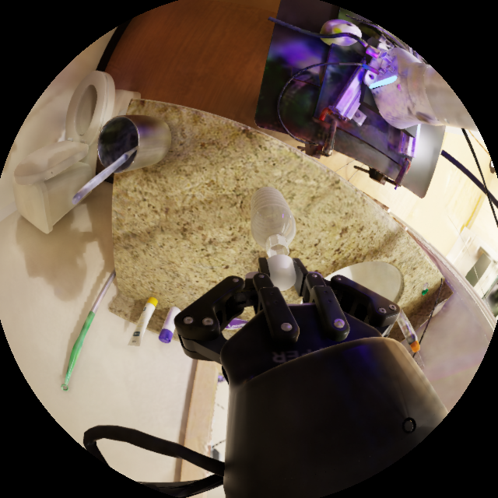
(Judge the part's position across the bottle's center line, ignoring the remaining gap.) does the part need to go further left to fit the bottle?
no

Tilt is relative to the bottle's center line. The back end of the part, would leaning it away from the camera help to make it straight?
No

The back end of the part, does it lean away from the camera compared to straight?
Yes

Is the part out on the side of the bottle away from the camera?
Yes
